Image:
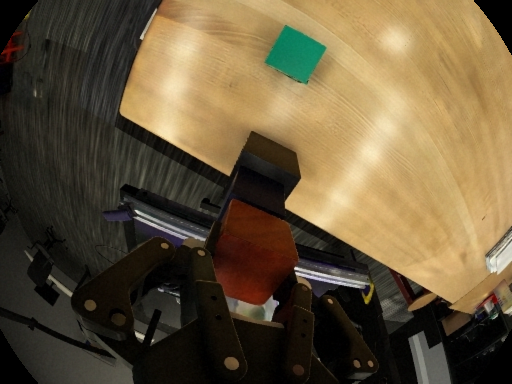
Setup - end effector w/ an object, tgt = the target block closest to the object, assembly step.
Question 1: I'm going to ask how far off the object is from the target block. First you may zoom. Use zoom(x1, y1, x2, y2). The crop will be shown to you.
zoom(130, 170, 310, 350)
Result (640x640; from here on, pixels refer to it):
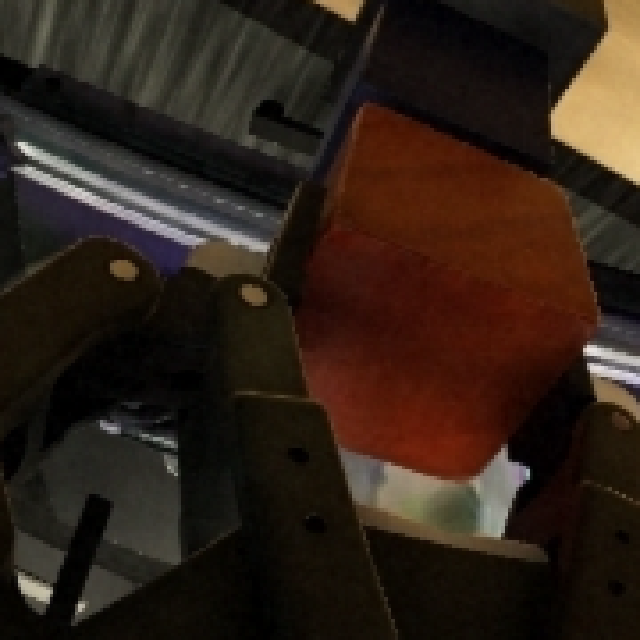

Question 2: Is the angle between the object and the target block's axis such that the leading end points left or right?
Left

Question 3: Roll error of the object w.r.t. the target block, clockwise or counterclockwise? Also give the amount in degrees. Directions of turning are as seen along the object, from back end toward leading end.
0 deg

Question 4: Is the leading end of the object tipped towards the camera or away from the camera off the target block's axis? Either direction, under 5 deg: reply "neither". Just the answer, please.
Away

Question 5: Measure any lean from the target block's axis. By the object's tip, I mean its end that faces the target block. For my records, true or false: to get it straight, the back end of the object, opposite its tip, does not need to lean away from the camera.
False

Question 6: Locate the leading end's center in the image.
(418, 229)

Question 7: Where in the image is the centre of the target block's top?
(413, 194)

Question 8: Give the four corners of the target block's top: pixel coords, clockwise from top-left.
(357, 80), (552, 166), (459, 283), (291, 216)

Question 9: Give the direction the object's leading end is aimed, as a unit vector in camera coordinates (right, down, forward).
[-0.01, -0.34, 0.94]

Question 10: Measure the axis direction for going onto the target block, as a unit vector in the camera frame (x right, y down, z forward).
[0.10, -0.55, 0.83]

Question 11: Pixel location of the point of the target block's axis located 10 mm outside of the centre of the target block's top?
(408, 223)

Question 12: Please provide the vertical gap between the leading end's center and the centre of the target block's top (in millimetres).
10.6 mm

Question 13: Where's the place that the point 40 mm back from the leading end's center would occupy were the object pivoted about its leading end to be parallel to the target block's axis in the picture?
(393, 372)

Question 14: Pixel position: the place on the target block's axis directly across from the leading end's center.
(407, 225)

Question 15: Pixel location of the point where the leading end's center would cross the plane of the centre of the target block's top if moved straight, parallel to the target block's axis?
(424, 198)

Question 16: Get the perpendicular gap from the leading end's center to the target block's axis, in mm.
2.8 mm

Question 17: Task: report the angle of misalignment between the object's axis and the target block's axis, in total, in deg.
15 deg
